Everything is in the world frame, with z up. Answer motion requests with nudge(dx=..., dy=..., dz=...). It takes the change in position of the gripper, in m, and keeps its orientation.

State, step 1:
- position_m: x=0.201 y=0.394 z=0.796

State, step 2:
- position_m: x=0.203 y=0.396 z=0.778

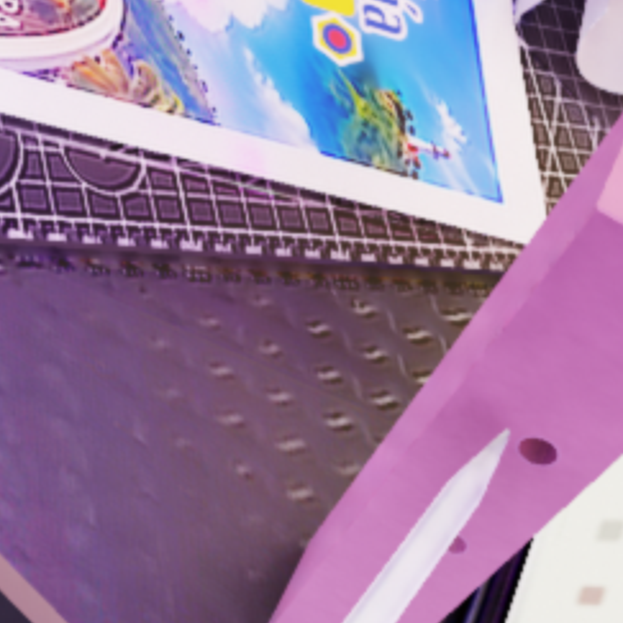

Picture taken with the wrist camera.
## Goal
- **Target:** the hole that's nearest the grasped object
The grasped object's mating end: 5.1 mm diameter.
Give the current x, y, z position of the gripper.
x=0.203 y=0.396 z=0.778
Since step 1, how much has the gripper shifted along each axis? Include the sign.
x=0.002 y=0.002 z=-0.018
